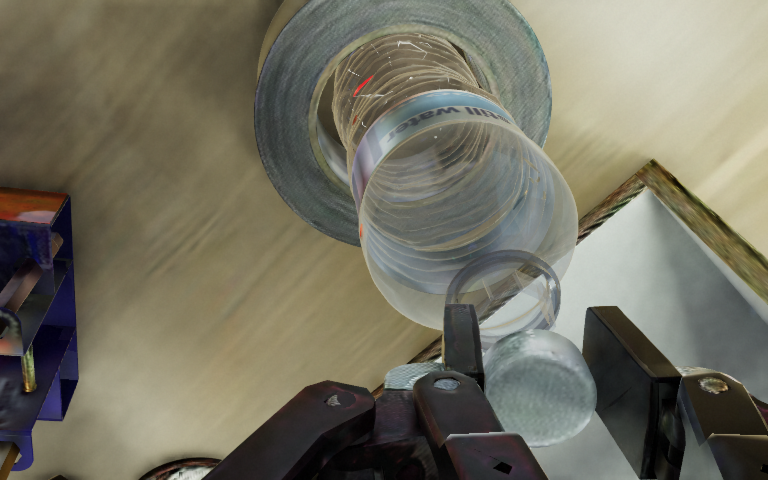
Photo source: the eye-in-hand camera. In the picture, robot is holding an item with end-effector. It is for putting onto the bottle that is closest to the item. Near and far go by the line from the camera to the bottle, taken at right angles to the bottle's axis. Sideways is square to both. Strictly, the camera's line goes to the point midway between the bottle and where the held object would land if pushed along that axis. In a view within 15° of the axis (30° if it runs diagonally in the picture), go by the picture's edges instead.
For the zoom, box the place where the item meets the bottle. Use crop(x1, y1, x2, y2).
crop(410, 240, 650, 480)
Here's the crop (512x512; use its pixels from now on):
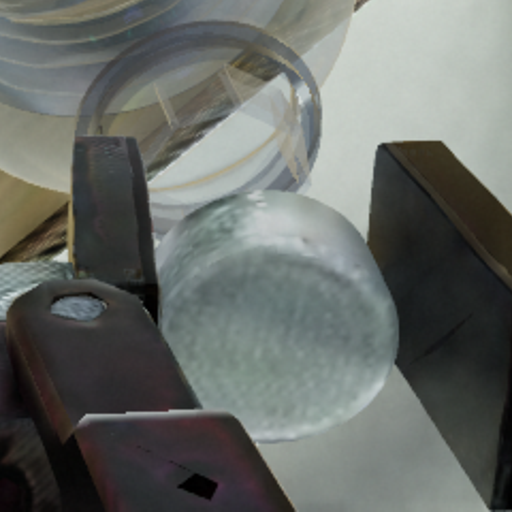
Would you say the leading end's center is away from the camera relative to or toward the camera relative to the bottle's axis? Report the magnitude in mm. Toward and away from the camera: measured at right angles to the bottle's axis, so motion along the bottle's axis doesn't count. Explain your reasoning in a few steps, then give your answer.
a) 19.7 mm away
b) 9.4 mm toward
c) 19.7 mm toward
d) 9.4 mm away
Leading end at (258, 291), bottle at (219, 181)
Gap along the axis ≈ 8.3 mm
Pushed straight on, it lands at (237, 243)
Its miss has a component of 63.9 px away from the camera
Scale that way ≈ 6.81 px/mm
Offset = 63.9 / 6.81 = 9.4 mm
Answer: d
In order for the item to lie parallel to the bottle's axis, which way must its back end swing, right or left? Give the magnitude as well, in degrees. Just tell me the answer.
4° right
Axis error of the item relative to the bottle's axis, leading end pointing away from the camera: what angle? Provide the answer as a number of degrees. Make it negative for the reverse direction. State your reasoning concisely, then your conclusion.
If it were straight, the item would be seen about 44° from end-on
It's seen about 38° from end-on
Its back end leans 44 - 38 = 6° toward the camera, so its leading end points away from the camera
Answer: 6
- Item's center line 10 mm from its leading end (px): (276, 349)
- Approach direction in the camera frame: [-0.12, -0.49, 0.86]
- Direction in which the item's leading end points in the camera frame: [0.00, -0.44, 0.90]
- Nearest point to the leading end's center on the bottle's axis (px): (241, 227)
